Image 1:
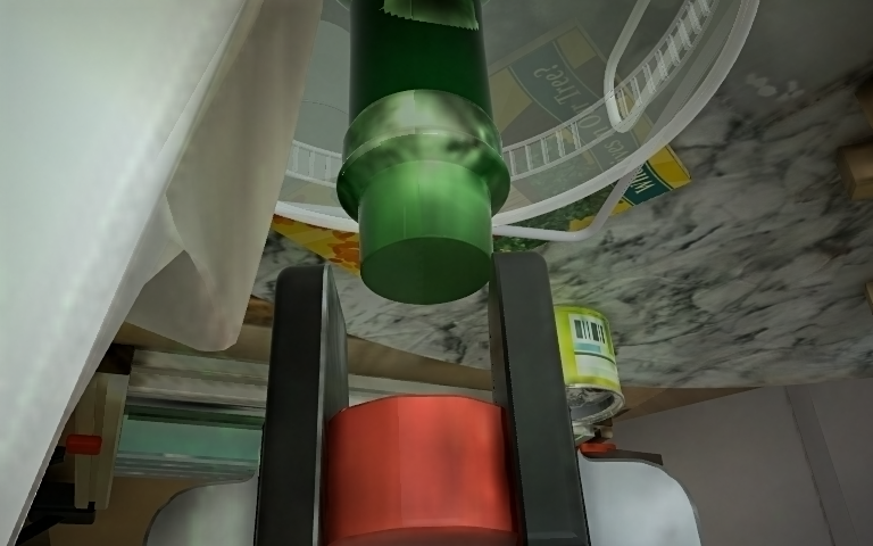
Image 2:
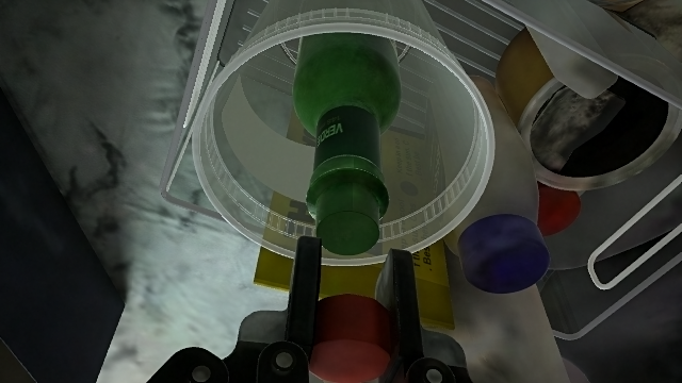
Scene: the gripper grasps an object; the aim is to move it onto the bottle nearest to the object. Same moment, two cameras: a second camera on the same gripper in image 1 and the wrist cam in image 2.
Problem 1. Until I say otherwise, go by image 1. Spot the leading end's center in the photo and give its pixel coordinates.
(419, 427)
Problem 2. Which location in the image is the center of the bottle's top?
(427, 273)
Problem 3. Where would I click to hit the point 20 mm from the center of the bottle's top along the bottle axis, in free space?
(433, 398)
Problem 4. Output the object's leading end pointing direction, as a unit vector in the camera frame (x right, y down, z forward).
[-0.04, -0.86, 0.51]
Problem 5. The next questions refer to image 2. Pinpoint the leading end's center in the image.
(348, 318)
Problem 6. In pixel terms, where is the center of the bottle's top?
(347, 234)
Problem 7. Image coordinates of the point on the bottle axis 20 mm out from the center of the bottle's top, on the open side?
(347, 284)
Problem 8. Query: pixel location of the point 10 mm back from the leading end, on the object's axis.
(348, 348)
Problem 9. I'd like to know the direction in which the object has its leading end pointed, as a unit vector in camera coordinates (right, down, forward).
[0.01, -0.66, 0.75]
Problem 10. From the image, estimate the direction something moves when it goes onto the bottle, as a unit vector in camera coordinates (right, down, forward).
[0.02, -0.66, 0.75]
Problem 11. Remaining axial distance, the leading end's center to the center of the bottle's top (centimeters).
2.64 cm
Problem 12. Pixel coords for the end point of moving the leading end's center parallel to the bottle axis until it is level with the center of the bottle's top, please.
(348, 250)
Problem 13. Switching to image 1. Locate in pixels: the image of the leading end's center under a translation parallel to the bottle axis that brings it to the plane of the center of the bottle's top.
(413, 248)
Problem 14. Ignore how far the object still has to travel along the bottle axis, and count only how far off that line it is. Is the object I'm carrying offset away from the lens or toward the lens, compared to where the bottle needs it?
It's offset toward the lens.
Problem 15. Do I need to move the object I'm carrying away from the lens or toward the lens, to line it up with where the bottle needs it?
I need to move it away from the lens.
